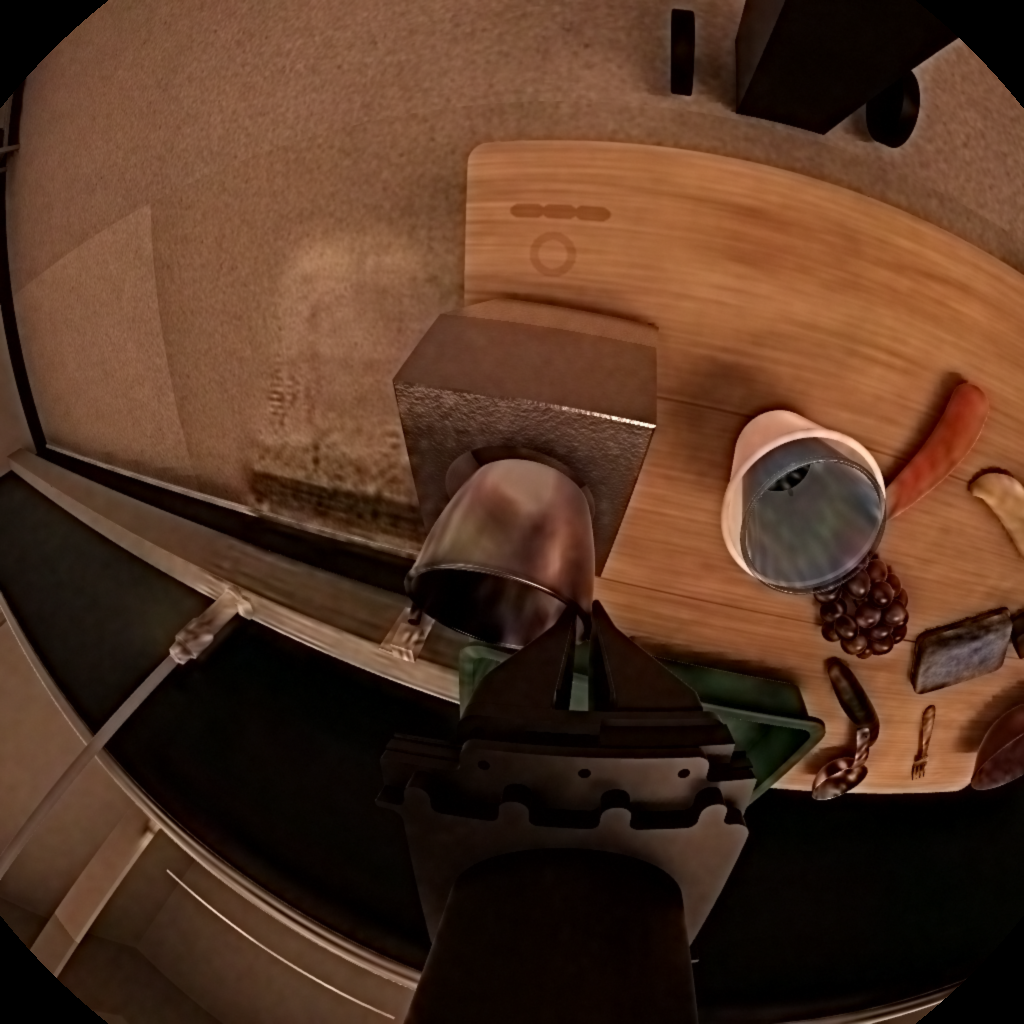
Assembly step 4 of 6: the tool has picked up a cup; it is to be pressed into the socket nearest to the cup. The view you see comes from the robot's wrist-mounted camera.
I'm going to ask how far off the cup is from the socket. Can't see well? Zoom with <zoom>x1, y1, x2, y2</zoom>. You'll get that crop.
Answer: <zoom>370, 310, 720, 660</zoom>
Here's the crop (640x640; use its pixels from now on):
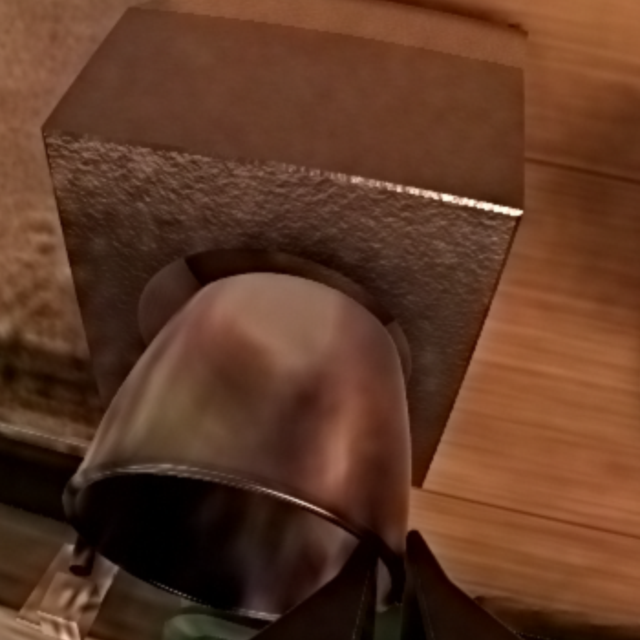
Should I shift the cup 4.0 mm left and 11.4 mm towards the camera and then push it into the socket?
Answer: No. That move goes the wrong way. Move the cup 4.0 mm left and 11.4 mm away from the camera. Then guide it straight in.
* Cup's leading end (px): [289, 343]
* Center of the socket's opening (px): [271, 349]
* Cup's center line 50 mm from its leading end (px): [237, 527]
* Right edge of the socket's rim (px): [405, 388]
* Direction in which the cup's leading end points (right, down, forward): [0.24, -0.79, 0.56]
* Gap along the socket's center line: 5.1 mm
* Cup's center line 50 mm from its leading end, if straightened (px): [238, 526]
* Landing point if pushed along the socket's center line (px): [294, 327]
